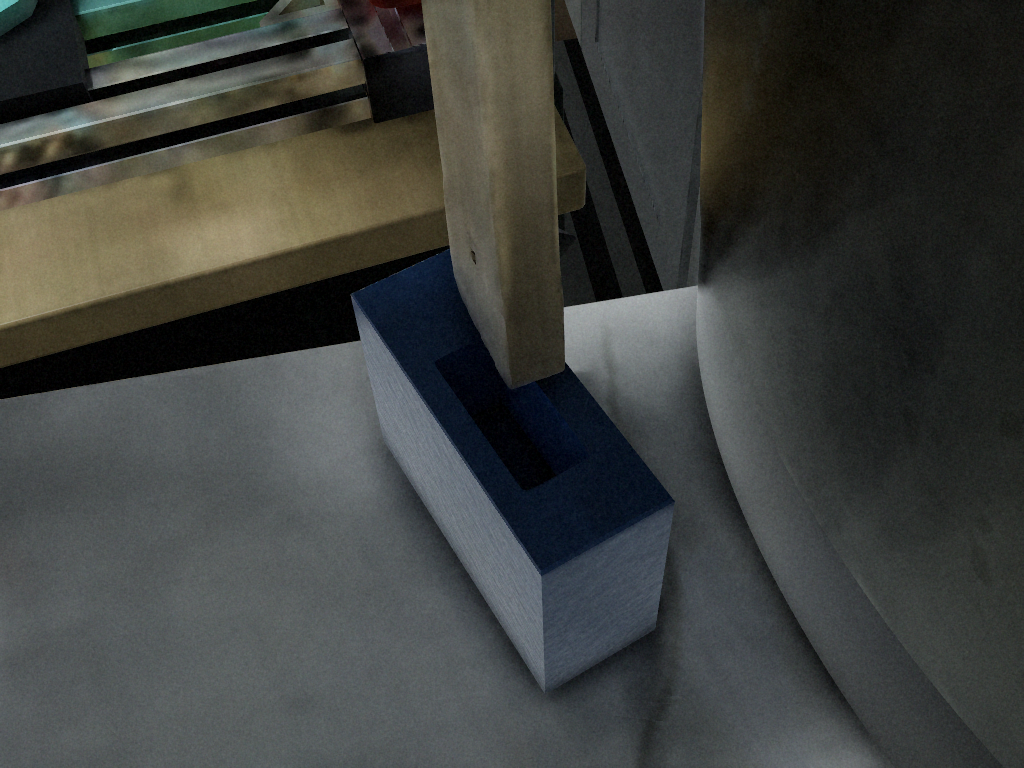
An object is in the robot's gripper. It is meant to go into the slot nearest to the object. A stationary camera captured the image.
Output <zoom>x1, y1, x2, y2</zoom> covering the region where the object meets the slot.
<zoom>120, 0, 740, 620</zoom>
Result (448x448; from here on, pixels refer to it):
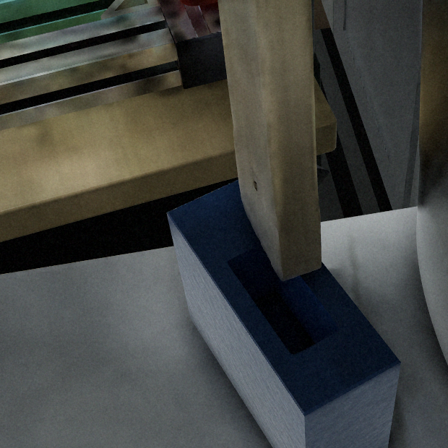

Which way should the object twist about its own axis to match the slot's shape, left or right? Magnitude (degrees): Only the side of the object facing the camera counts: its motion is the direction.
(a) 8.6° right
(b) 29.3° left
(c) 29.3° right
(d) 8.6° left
a

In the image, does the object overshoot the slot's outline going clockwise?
Yes.

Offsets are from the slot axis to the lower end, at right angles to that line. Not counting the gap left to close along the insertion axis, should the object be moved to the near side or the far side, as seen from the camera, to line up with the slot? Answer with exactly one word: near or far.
near

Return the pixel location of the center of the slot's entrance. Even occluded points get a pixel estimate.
[281, 294]

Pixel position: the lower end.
[280, 240]

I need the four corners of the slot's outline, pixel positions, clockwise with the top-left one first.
[225, 261], [272, 238], [341, 329], [292, 356]

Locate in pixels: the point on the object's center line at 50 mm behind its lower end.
[270, 47]

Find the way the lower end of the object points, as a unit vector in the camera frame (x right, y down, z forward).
[0.03, 0.59, 0.81]

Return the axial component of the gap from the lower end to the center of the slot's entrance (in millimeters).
3.4 mm

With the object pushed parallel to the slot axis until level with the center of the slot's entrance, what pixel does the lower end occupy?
[281, 250]
